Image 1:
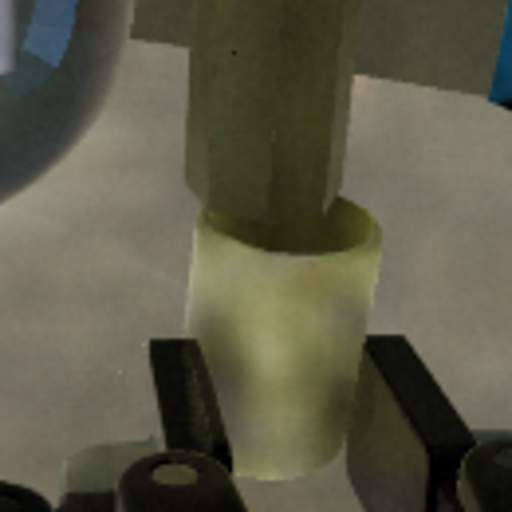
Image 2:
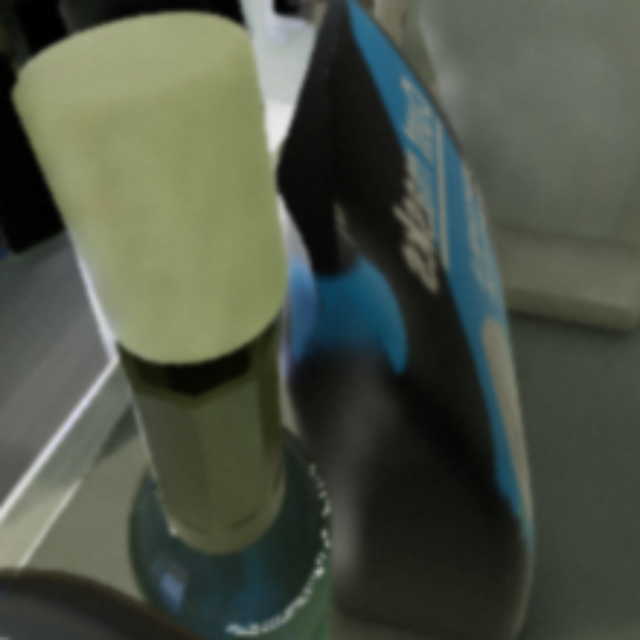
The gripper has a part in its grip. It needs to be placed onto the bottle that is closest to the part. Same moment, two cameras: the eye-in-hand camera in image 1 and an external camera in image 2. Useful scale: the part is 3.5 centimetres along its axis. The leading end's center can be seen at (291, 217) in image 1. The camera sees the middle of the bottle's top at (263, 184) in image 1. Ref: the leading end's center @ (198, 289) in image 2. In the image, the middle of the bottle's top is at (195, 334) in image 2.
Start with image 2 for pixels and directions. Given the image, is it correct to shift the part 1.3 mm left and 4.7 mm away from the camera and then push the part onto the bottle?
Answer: Not yet. That move goes the wrong way. Swing the part's rear end 4° right and 3° towards the camera, pivoting on its leading end. Move the part 1.3 mm left and 4.7 mm towards the camera. Then guide it straight on.
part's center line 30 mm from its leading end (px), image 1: (268, 407)
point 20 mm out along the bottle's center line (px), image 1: (252, 310)
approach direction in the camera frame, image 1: [0.00, -0.87, -0.49]
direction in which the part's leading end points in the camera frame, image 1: [0.03, -0.91, -0.42]
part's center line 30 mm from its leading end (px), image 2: (146, 87)
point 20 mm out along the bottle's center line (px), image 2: (175, 215)
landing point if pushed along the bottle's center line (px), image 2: (200, 305)
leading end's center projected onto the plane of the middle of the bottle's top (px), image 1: (293, 197)

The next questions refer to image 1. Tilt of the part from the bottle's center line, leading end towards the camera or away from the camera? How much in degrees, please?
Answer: away, 5°

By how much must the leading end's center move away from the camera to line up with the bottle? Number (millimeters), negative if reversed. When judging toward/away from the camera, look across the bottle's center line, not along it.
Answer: 2.6
